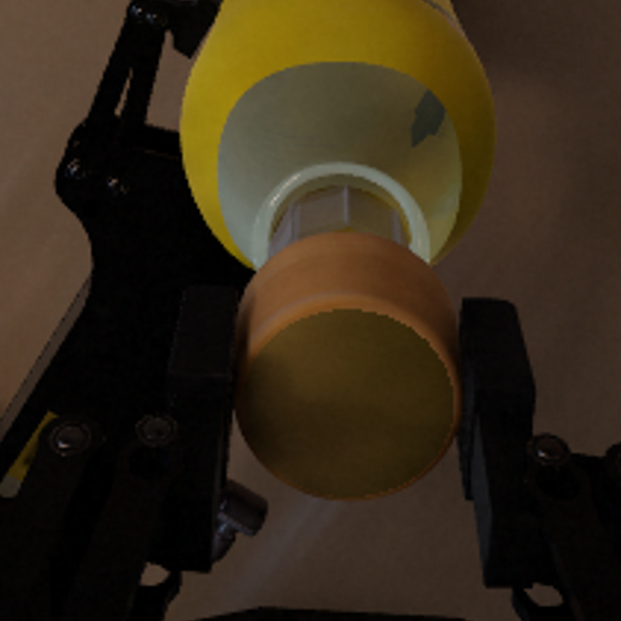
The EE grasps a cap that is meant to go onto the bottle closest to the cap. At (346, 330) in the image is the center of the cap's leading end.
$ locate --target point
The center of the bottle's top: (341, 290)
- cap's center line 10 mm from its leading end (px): (347, 374)
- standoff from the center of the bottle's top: 31.4 mm
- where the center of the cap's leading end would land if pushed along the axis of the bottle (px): (342, 220)

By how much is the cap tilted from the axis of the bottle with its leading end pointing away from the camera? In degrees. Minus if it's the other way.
-1

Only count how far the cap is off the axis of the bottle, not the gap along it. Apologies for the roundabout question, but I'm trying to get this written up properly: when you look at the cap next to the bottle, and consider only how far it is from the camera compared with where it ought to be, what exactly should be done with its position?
Move it farther from the camera

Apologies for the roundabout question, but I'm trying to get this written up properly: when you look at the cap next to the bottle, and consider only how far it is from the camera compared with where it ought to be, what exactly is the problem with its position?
It's too close to the camera
